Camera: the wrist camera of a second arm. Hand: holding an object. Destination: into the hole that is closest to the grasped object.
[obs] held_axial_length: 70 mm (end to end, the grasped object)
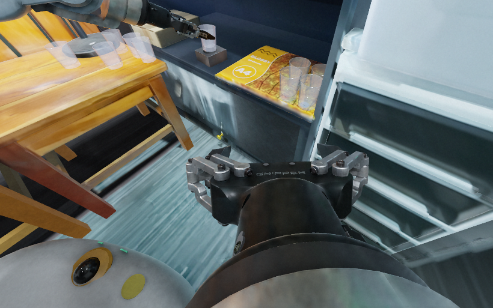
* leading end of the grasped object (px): x=210, y=49
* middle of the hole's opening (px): x=210, y=50
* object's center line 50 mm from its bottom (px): x=207, y=33
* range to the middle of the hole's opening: 67.4 cm
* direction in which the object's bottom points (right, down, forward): [-0.08, 0.73, 0.68]
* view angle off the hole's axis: 65 deg

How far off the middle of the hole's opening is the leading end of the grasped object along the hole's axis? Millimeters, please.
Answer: Unclear from this far: about 0 to 49 mm. A closer look would help.
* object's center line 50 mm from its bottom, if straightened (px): x=206, y=33
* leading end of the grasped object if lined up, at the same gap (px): x=209, y=49
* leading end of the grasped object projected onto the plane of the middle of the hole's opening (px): x=210, y=50
